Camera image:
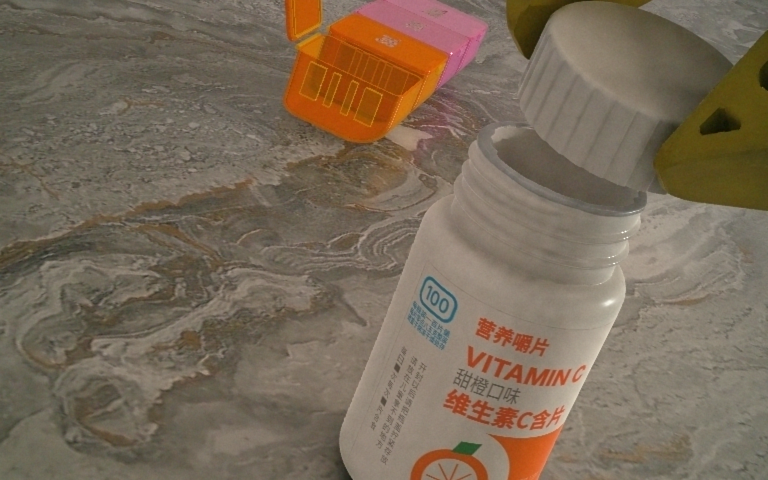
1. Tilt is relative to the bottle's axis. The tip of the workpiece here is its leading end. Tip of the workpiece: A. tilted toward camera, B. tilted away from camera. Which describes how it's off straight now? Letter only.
B
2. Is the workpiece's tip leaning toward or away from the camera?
It's leaning away from the camera.
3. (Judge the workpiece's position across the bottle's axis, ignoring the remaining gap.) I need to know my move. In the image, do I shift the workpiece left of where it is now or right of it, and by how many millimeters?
Left of it, 6.5 mm
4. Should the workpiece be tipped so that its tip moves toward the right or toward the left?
Its tip should move toward the right.
